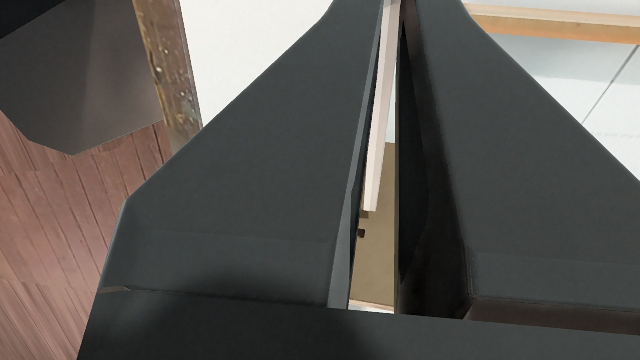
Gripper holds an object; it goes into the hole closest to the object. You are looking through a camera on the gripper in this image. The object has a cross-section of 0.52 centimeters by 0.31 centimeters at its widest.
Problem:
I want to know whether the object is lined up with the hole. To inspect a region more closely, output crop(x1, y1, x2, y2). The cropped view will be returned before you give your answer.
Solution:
crop(310, 190, 410, 290)
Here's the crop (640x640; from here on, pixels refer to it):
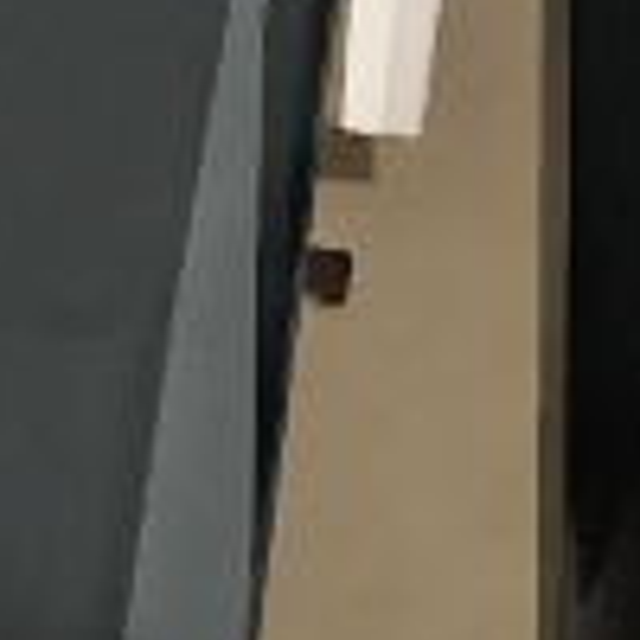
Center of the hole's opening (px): (306,273)
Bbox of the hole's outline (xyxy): [257, 238, 354, 309]
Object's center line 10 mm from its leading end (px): (389,56)
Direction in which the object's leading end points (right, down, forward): [0.05, 0.41, 0.91]
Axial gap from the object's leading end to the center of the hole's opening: 14.4 mm
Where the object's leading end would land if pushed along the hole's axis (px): (375,176)
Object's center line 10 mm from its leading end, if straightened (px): (390,64)

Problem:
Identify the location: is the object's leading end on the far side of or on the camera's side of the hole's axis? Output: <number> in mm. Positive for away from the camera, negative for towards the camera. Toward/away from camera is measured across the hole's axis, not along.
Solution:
7.7

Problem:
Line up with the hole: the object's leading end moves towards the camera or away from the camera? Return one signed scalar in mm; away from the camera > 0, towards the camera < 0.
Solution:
-7.7

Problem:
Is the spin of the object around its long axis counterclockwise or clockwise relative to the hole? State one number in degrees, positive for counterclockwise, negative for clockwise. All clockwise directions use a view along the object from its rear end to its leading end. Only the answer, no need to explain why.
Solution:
-3
